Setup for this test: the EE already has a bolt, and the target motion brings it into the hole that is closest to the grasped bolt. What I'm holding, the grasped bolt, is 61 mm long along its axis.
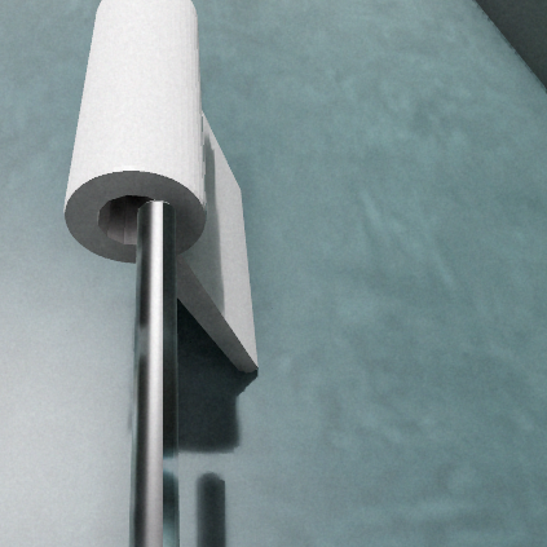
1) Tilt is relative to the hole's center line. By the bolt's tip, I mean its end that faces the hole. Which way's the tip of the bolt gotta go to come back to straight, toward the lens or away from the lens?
Away
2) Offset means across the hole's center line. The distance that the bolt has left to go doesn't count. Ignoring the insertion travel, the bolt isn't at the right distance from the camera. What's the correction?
Move it farther from the camera.
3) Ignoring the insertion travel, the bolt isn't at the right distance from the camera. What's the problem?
It's too close to the camera.
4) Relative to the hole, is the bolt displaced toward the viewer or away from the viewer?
Toward the viewer
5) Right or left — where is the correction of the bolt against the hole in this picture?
Left
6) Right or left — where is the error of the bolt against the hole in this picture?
Right
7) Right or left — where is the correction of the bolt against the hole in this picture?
Left
